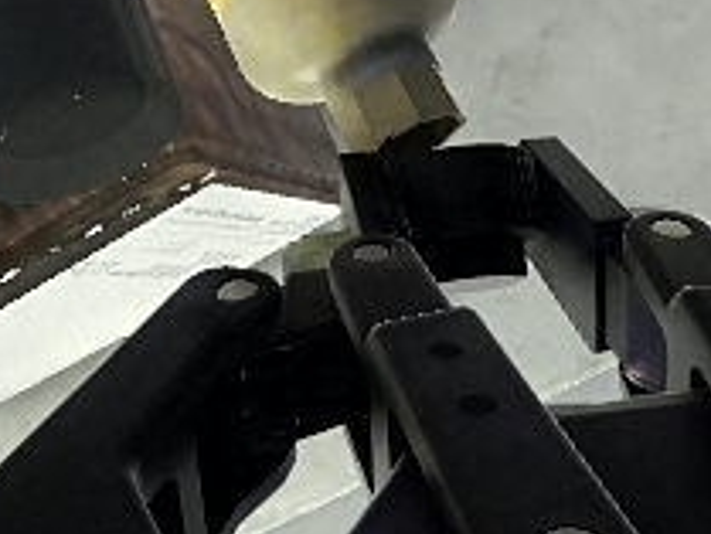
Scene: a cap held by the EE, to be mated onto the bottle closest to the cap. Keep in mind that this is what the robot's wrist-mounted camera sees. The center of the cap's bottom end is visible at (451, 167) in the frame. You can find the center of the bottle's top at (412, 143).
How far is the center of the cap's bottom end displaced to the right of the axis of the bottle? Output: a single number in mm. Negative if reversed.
4
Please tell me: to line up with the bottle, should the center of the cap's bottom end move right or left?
Left
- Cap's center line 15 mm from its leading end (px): (466, 252)
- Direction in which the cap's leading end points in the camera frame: [-0.10, -0.93, 0.36]
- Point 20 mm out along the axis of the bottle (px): (464, 242)
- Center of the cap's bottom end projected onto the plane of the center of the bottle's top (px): (431, 128)
